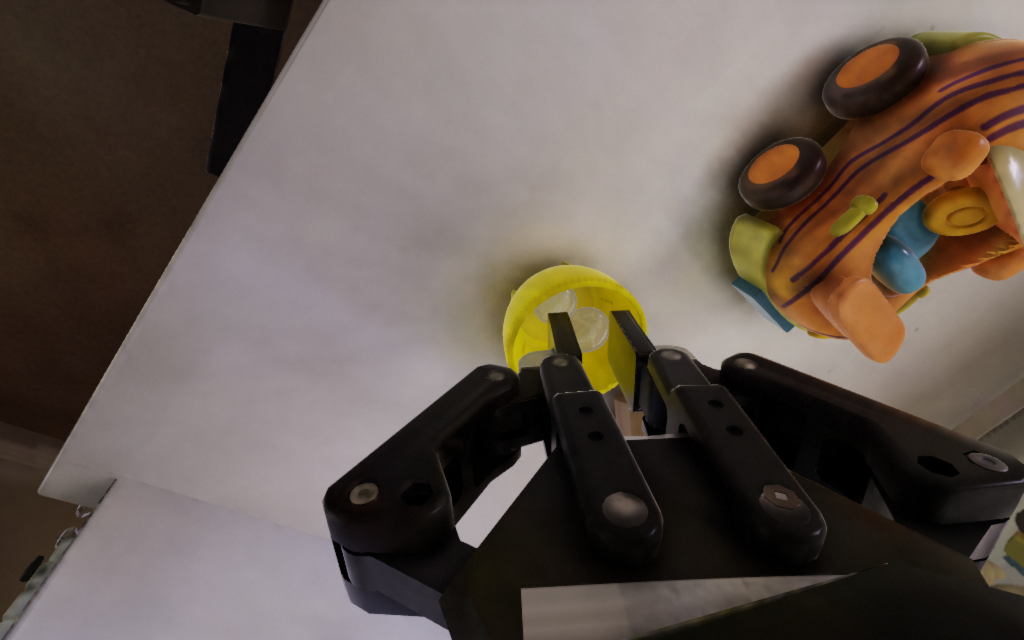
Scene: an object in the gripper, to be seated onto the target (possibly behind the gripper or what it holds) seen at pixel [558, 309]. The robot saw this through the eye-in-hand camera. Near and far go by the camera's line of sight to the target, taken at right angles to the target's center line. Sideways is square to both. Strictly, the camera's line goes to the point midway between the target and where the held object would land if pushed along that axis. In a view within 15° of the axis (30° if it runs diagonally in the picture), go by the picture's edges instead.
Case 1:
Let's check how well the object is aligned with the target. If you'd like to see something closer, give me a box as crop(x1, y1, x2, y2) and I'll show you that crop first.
crop(530, 260, 650, 380)
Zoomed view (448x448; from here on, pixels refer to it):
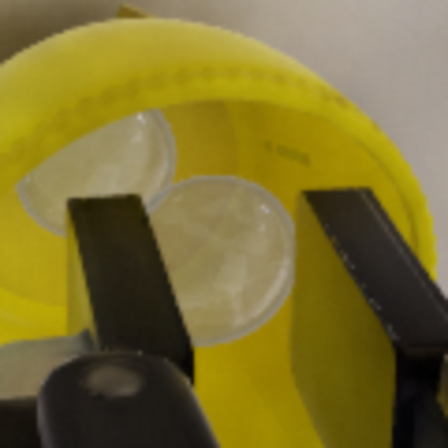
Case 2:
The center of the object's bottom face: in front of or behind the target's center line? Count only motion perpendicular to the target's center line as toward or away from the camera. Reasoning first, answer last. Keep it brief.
Leading end at (202,248), target at (107,184)
Gap along the axis ≈ 23.7 mm
Pushed straight on, it lands at (135,146)
Its miss has a component of 17.6 px toward the viewer
Scale that way ≈ 7.18 px/mm
Offset = 17.6 / 7.18 = 2.5 mm
Answer: In front
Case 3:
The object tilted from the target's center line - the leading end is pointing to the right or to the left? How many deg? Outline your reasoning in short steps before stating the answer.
Leading end at (202,248)
10 mm back along its center line: (220,305)
If it were straight, that would be at (235,298)
The difference has a component of 17.0 px to the left
At about 10.14 px/mm, that's 17.0 / 10.14 = 1.7 mm
Its rear end leans asin(1.7 / 10) = 10° that way, so its leading end points to the right
Answer: Right, 10°
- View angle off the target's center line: 33°
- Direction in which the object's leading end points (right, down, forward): [-0.04, -0.56, 0.83]
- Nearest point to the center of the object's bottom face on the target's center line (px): (170,289)
